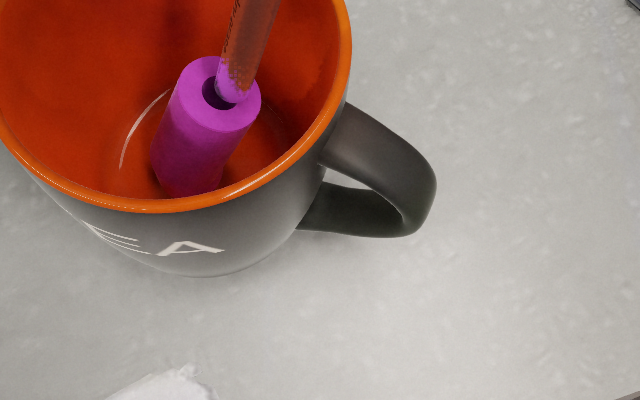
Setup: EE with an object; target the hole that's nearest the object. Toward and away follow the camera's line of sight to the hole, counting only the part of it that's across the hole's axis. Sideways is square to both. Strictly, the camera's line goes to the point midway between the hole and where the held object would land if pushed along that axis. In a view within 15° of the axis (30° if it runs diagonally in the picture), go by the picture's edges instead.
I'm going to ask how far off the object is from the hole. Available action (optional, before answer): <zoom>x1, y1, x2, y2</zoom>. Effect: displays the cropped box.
<zoom>170, 0, 300, 130</zoom>
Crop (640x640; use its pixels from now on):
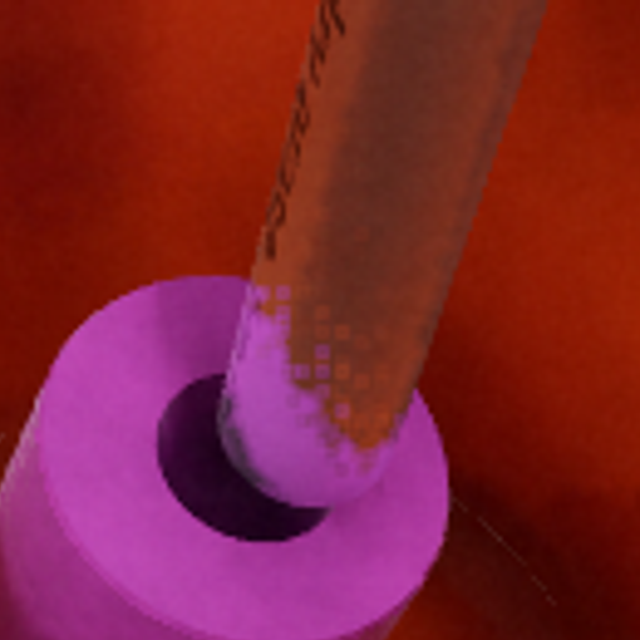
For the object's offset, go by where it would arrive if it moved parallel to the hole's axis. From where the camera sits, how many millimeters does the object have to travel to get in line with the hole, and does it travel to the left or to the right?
2.0 mm, to the left
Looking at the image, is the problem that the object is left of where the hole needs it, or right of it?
It's right of it.
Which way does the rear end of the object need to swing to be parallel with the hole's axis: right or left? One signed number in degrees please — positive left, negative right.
-6
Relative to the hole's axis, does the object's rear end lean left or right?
left
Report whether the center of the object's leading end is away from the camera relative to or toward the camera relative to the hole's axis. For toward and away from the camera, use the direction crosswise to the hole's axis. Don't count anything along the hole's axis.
away
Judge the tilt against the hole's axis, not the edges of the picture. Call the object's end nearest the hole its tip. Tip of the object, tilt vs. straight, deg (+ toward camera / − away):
-6°
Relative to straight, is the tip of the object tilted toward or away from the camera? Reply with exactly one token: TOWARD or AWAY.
AWAY
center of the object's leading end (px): (305, 433)
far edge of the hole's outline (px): (288, 387)
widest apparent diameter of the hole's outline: 196 px
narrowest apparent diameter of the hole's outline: 160 px
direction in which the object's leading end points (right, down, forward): [-0.25, 0.33, 0.91]
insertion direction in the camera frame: [-0.38, 0.36, 0.85]
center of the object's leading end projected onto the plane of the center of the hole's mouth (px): (293, 456)
